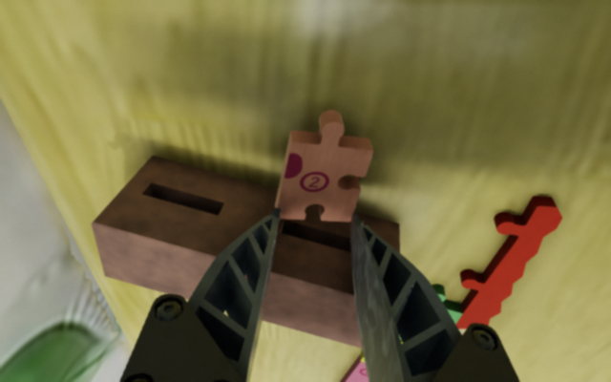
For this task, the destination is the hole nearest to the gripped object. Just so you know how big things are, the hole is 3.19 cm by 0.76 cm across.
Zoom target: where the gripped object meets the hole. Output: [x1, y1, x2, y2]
[210, 80, 430, 300]
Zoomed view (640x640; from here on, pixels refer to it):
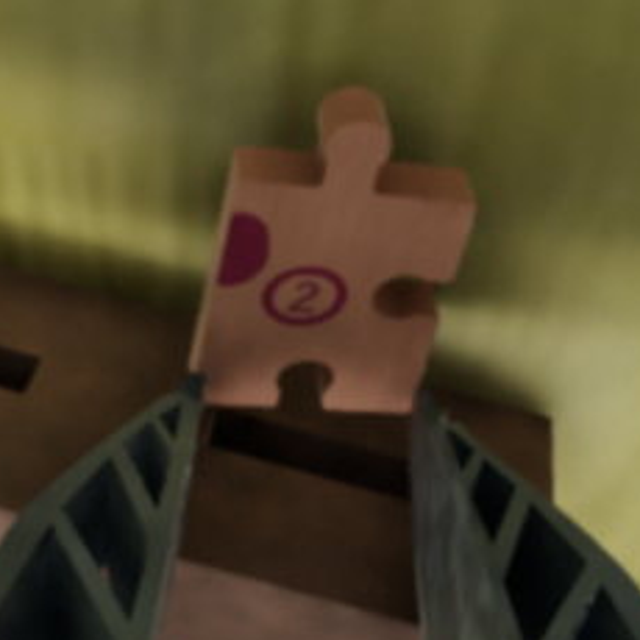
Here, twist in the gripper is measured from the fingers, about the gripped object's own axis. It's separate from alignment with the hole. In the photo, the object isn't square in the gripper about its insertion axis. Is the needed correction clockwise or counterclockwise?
Clockwise
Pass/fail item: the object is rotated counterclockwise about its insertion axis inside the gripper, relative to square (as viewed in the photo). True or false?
True
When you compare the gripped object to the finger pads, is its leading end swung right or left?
left
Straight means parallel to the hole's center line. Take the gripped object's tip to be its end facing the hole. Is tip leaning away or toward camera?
away
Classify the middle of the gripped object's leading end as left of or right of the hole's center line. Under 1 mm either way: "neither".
left
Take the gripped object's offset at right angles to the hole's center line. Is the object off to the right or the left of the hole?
It's off to the left.
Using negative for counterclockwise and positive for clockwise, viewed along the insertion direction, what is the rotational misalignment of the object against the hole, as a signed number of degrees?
-17°
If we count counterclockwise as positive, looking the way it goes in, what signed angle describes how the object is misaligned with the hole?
17°
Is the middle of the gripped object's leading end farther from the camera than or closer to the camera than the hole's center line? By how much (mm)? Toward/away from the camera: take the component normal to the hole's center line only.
farther, 2.2 mm
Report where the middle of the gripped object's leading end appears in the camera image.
(299, 390)
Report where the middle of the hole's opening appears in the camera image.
(319, 455)
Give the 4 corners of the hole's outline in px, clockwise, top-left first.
(215, 406), (431, 466), (427, 506), (203, 444)
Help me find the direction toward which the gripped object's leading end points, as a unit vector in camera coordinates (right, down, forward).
[-0.19, 0.67, 0.72]
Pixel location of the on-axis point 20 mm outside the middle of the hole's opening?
(354, 353)
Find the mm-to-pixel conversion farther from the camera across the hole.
5.2
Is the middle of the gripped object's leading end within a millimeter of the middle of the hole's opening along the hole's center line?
no
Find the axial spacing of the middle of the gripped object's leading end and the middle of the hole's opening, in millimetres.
8.6 mm
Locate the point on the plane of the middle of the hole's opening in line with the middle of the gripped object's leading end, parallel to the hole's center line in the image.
(286, 432)
